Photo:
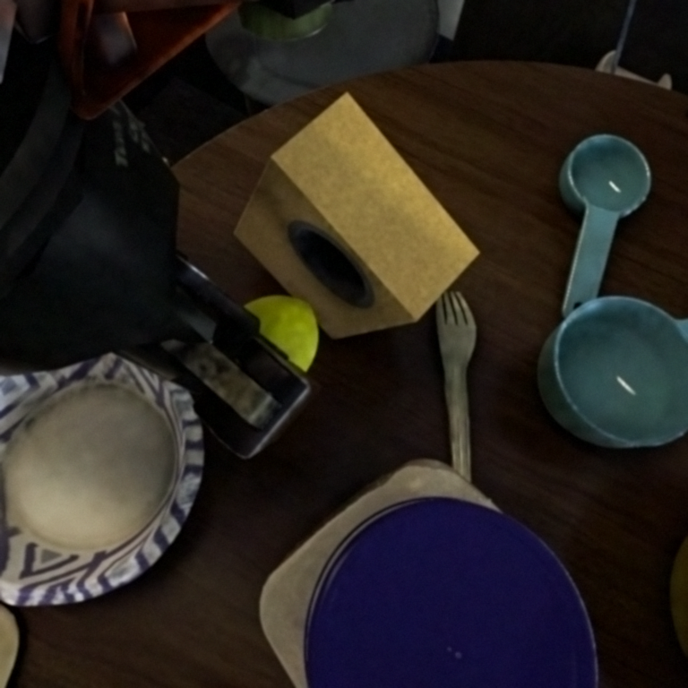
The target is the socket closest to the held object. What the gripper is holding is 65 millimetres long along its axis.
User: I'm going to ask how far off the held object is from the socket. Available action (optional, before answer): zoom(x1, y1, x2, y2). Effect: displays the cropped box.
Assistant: zoom(250, 200, 420, 370)
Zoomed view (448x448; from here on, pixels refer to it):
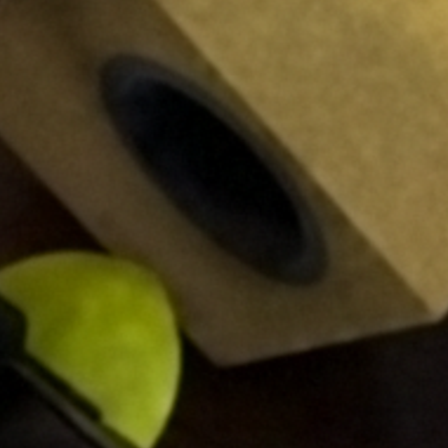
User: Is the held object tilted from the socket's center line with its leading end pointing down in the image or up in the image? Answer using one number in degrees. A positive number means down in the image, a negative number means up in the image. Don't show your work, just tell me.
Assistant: -1
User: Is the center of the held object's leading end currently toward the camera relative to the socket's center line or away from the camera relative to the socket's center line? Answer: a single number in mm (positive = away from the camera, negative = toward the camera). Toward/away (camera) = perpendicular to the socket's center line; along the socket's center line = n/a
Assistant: 5.6
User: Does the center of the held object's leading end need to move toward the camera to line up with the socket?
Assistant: yes
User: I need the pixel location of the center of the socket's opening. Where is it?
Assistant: (210, 175)
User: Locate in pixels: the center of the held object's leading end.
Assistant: (153, 275)
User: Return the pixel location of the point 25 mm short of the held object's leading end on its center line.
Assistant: (64, 366)
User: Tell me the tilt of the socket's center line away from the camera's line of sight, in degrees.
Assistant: 69°
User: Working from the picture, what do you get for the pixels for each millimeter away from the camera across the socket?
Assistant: 1.9
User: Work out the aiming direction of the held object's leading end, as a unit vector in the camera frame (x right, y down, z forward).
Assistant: [0.66, -0.71, 0.26]
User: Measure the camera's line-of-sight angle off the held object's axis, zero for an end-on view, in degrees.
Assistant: 74°
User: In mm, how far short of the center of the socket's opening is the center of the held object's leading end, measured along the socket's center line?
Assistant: 20.8 mm
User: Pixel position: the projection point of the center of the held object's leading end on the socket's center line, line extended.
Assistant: (136, 246)
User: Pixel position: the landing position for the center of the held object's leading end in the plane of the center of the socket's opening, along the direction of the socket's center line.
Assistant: (224, 205)
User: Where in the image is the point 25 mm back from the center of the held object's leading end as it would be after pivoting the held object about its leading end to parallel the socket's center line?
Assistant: (63, 364)
